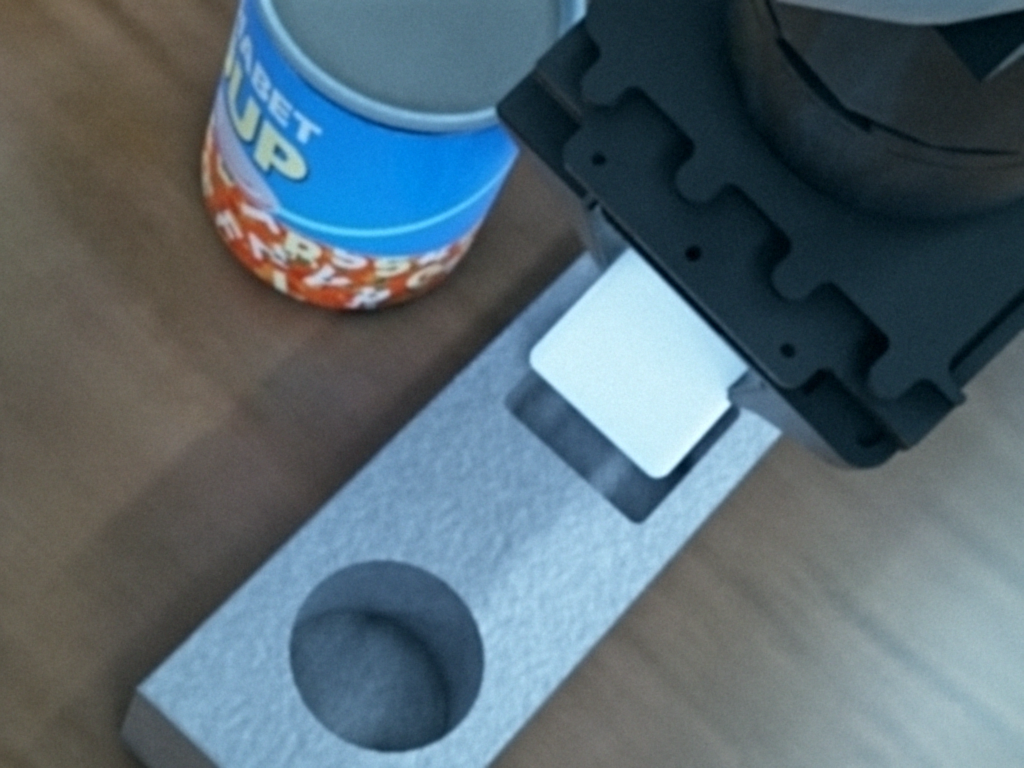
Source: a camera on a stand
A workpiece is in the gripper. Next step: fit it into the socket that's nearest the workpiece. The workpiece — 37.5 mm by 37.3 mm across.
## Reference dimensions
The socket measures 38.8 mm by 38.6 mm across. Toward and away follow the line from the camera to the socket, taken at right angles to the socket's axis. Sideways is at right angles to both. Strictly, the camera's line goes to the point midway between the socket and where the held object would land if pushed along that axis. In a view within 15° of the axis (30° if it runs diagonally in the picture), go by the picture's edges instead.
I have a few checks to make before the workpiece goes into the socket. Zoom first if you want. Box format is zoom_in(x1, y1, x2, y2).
zoom_in(420, 50, 1000, 630)
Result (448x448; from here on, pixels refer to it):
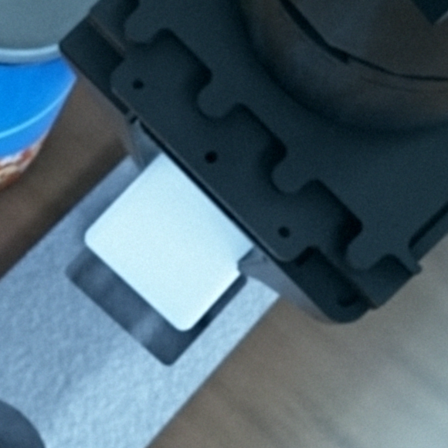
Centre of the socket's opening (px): x=157, y=275
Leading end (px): x=173, y=242
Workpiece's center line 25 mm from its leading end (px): x=202, y=209
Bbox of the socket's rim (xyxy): [60, 185, 251, 370]
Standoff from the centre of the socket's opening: 3 mm
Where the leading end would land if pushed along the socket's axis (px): x=169, y=247
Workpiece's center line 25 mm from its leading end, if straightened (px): x=204, y=202
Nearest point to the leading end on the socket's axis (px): x=161, y=270
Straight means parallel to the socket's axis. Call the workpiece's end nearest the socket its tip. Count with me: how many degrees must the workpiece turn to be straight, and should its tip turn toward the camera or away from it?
5 degrees, toward the camera.
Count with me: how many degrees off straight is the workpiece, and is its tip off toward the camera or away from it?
5 degrees, away from the camera.
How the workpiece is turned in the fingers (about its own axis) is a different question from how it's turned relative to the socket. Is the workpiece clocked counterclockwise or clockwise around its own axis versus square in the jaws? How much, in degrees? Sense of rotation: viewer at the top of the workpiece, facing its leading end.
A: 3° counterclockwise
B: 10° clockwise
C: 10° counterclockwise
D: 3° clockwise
A
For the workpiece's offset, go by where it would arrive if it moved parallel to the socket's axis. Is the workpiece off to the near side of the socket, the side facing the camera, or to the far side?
far
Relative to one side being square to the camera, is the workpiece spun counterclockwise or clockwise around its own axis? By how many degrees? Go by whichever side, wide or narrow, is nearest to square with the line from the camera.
Clockwise, 3°
